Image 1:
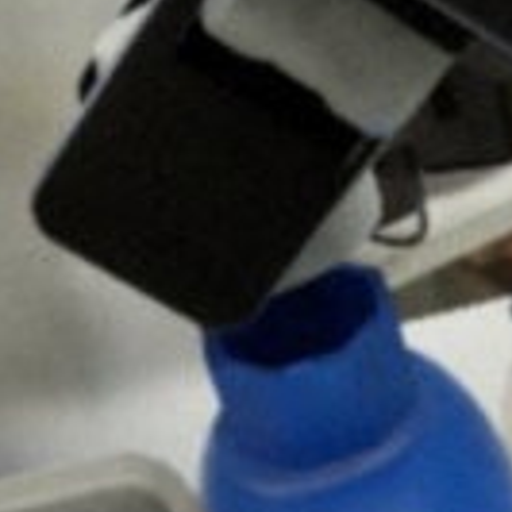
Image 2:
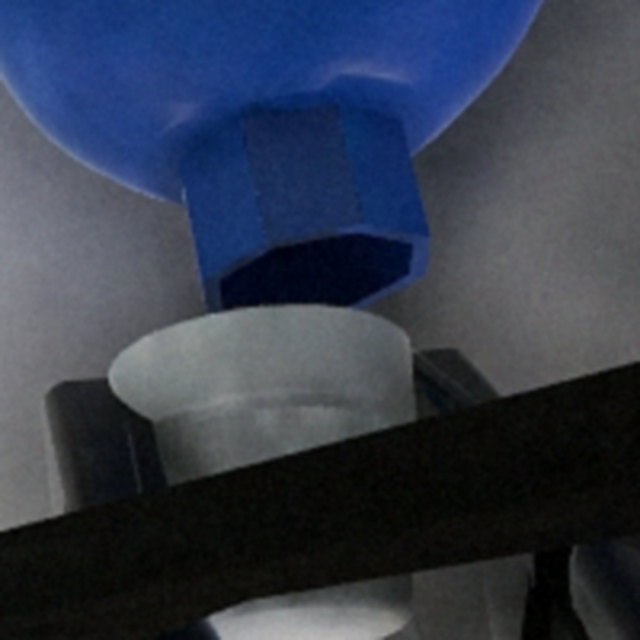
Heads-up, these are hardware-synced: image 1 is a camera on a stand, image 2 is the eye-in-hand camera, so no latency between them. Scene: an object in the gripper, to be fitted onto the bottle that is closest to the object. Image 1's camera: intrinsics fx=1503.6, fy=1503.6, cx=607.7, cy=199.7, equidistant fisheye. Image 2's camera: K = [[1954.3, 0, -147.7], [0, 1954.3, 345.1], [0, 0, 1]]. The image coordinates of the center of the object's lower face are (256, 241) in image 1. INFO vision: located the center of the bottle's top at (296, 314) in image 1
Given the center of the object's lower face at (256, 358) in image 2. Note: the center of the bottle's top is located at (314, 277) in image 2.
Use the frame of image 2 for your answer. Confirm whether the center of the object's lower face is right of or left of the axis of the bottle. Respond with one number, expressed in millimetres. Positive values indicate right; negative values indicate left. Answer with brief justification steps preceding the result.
Leading end at (256, 358), bottle at (314, 277)
Gap along the axis ≈ 5.6 mm
Pushed straight on, it lands at (244, 298)
Its miss has a component of 73.5 px left
Scale that way ≈ 12.12 px/mm
Offset = 73.5 / 12.12 = 6.1 mm
Answer: -6.1
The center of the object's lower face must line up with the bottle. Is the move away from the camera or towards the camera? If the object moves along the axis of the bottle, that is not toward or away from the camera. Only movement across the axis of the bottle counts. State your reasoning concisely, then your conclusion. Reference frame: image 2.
Image 2: leading end at (256, 358), bottle at (314, 277)
Image 1: leading end at (256, 241), bottle at (296, 314)
Let g be the gap along the axis, d the offset away from image 2's camera, and s the offset to the right in image 2
s ≈ -6.1 mm
In image 2 it looks 5.6 mm out along the axis: 0.93 g + 0.38 d + 0.01 s = 5.6
In image 1 it looks -1.6 mm across the axis (right is positive): -1.0 d + 0.03 s = -1.6
Solving: g = 5.5 mm, d = 1.4 mm
Answer: Towards
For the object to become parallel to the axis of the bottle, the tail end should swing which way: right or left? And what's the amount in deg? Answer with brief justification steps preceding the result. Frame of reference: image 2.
Leading end at (256, 358)
20 mm back along its center line: (290, 590)
If it were straight, that would be at (303, 588)
The difference has a component of 13.7 px left
At about 12.71 px/mm, that's 13.7 / 12.71 = 1.1 mm
Its tail end leans asin(1.1 / 20) = 3° that way, so its leading end points right
Answer: 3° right
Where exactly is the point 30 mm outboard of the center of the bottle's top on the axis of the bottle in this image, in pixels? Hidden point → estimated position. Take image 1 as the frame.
(213, 31)
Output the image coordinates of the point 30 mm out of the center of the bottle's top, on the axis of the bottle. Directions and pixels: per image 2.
(392, 625)
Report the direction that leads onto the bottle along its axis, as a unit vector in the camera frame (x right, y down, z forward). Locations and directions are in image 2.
[-0.11, -0.92, 0.38]
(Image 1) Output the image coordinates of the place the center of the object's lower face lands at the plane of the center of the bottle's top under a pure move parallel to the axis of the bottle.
(271, 288)
